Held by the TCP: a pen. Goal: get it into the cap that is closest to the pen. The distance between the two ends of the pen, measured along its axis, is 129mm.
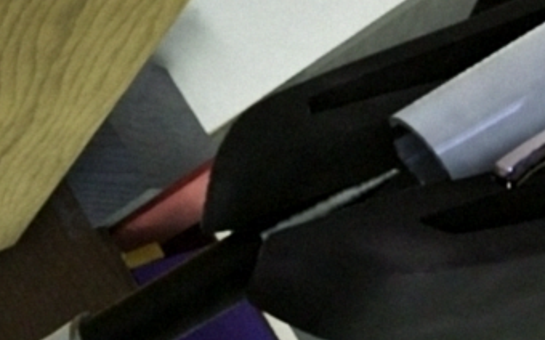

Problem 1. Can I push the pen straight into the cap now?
No. Swing the pen's back end 15 degrees to the near side, pivoting on its leading end. Then slide it straight in.
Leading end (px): (399, 170)
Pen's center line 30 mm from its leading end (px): (142, 323)
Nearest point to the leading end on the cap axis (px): (397, 171)
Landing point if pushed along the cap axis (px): (421, 157)
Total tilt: 15 degrees
